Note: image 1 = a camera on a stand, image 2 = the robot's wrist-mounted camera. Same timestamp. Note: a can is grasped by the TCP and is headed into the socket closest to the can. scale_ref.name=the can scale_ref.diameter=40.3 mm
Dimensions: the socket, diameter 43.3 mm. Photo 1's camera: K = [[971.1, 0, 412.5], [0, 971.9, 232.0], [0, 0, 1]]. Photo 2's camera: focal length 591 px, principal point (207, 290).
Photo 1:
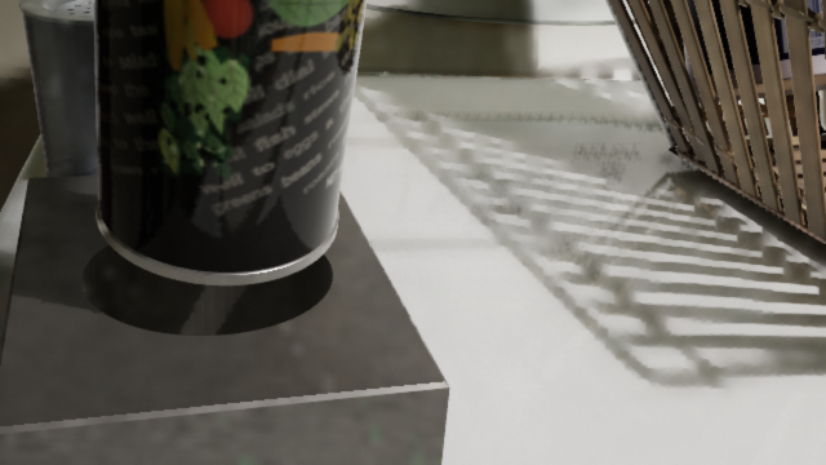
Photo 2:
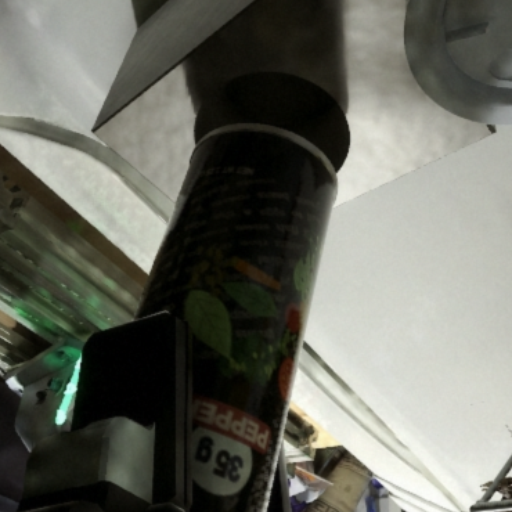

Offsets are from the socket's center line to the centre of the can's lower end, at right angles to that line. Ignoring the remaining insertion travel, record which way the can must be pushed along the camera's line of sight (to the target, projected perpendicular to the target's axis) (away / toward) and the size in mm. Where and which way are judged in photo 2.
Toward, 2.5 mm

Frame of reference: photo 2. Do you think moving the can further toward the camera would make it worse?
No

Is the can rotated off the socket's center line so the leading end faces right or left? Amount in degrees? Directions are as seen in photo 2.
5° right

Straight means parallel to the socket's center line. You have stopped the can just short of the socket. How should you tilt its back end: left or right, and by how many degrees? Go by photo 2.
Right, 5°

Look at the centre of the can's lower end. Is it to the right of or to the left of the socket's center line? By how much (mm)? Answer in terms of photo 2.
0.3 mm left

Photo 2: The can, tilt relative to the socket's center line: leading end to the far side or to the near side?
near side

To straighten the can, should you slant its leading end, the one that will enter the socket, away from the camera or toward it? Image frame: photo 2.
away
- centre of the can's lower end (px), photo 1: (219, 214)
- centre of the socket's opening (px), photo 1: (210, 271)
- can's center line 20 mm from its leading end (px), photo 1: (226, 110)
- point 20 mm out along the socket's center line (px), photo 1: (208, 166)
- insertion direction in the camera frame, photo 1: [-0.07, 0.90, 0.42]
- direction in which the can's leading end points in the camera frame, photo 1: [-0.16, 0.82, 0.55]
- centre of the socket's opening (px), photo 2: (270, 141)
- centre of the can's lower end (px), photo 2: (263, 177)
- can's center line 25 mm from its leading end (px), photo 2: (240, 254)
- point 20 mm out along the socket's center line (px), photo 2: (261, 191)
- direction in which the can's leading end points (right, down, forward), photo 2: [0.27, -0.85, 0.45]
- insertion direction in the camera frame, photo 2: [0.17, -0.79, 0.59]
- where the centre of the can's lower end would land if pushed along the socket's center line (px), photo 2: (268, 148)
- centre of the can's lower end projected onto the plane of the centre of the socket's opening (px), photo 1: (220, 276)

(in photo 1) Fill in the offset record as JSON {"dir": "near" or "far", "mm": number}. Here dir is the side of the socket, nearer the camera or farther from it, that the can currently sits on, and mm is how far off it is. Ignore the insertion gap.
{"dir": "near", "mm": 1.9}

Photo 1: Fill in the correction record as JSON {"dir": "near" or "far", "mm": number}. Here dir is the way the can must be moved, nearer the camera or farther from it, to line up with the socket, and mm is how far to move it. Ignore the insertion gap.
{"dir": "far", "mm": 1.9}

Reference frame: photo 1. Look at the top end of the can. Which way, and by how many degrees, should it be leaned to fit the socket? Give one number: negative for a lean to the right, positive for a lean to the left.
+3°

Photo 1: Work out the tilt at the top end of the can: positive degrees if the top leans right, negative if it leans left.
+3°
